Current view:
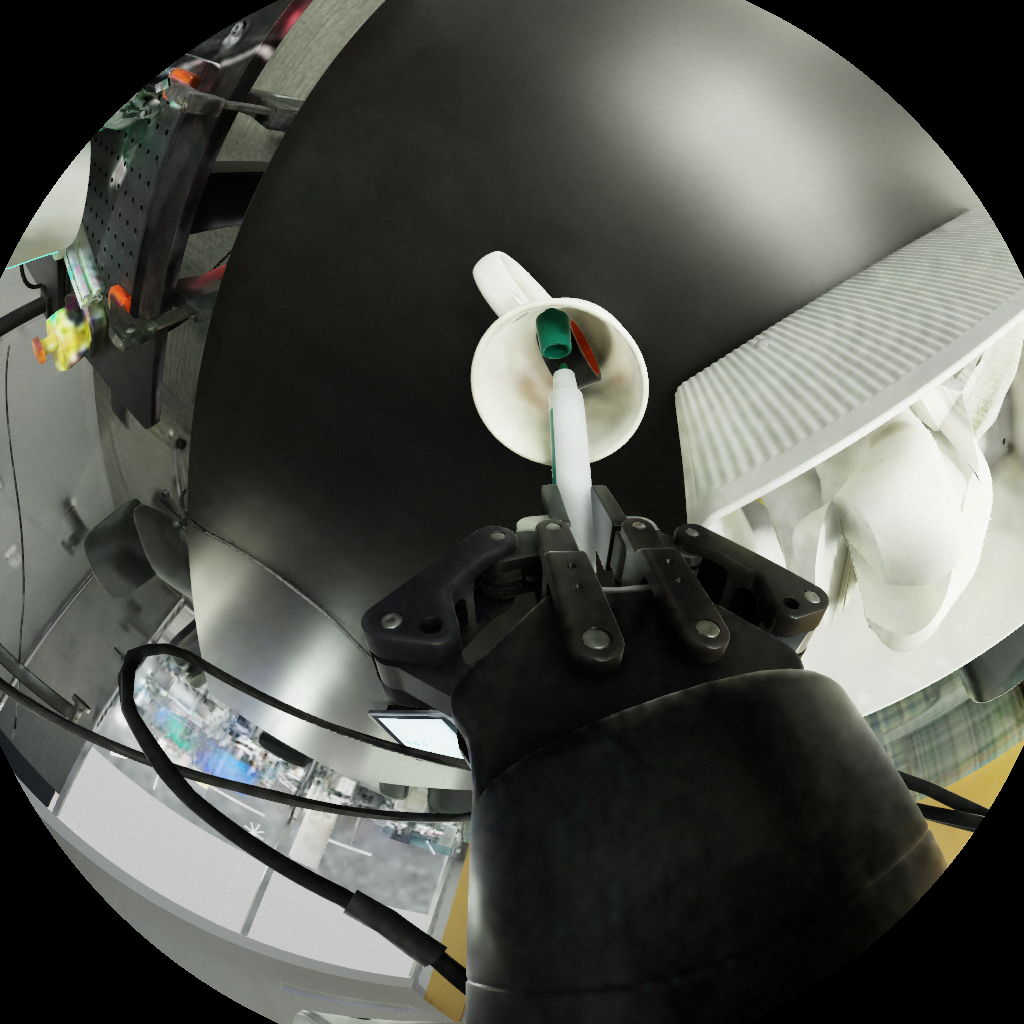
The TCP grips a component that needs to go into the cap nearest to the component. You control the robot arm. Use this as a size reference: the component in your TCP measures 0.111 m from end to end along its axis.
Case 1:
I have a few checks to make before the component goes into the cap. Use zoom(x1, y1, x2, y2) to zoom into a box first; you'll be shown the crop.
zoom(500, 320, 620, 440)
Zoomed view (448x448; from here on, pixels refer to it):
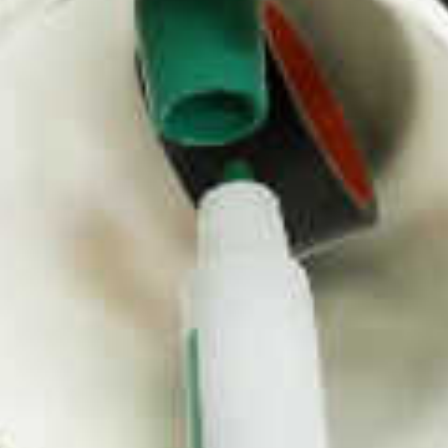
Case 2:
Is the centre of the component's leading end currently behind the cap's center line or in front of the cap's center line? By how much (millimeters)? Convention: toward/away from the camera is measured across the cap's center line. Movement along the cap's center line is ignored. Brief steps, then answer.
Leading end at (235, 165), cap at (209, 117)
Gap along the axis ≈ 6.7 mm
Pushed straight in, it lands at (232, 127)
Its miss has a component of 12.0 px away from the viewer
Scale that way ≈ 3.73 px/mm
Offset = 12.0 / 3.73 = 3.2 mm
Answer: 3.2 mm behind
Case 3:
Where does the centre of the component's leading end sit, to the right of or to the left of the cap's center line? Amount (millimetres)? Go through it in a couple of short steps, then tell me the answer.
Leading end at (235, 165), cap at (209, 117)
Gap along the axis ≈ 6.7 mm
Pushed straight in, it lands at (232, 127)
Its miss has a component of 21.5 px to the right
Scale that way ≈ 6.88 px/mm
Offset = 21.5 / 6.88 = 3.1 mm
Answer: 3.1 mm right
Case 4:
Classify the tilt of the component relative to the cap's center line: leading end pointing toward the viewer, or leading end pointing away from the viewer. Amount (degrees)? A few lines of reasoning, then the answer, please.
If it were straight, the component would be seen about 58° from end-on
It's seen about 51° from end-on
Its rear end leans 58 - 51 = 7° toward the viewer, so its leading end points away from the viewer
Answer: 7° away
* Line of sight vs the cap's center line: 56°
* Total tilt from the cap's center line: 7°
